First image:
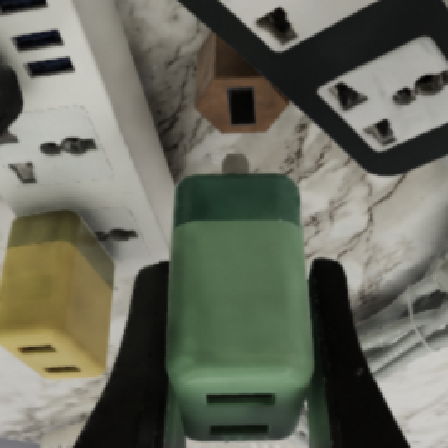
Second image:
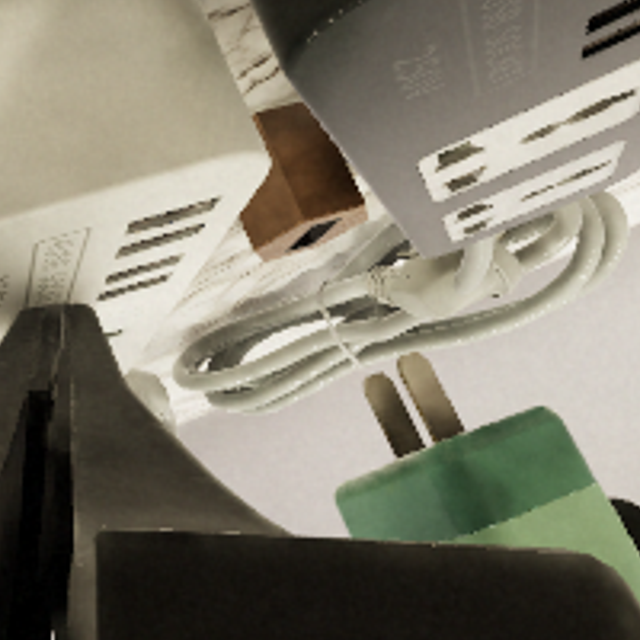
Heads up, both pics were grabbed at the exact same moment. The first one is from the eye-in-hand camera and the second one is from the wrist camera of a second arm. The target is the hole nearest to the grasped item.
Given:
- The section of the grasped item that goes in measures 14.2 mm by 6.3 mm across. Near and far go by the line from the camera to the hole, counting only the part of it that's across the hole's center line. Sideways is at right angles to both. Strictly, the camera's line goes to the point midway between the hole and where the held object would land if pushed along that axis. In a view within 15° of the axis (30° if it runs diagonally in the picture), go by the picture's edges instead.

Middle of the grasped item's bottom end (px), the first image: (235, 172)
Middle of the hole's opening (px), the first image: (241, 106)
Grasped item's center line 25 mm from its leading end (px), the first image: (236, 257)
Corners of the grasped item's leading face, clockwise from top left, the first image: (224, 153), (246, 153), (245, 190), (224, 190)
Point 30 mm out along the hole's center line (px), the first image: (241, 192)
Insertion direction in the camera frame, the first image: [-0.01, -0.87, 0.49]
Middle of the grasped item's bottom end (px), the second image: (388, 364)
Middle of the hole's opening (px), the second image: (312, 235)
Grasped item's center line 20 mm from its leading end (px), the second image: (441, 468)
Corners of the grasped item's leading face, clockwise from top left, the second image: (358, 379), (396, 356), (420, 348), (381, 372)
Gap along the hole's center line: 30 mm
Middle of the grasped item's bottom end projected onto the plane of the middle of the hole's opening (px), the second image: (323, 221)
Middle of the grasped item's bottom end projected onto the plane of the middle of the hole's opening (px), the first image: (235, 86)
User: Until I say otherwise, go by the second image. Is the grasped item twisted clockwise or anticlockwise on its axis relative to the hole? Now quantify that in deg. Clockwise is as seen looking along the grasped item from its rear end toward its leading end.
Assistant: 4 degrees clockwise
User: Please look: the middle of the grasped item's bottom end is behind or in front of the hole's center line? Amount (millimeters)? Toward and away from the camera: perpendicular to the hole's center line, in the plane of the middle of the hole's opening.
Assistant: 8 mm in front
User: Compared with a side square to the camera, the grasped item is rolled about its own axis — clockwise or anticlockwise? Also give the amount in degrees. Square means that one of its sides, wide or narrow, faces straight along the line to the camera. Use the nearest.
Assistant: 34 degrees clockwise
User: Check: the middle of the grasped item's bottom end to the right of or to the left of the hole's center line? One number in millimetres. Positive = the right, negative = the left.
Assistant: +3
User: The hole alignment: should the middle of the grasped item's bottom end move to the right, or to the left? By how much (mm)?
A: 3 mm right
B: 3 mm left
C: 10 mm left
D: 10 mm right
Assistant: B
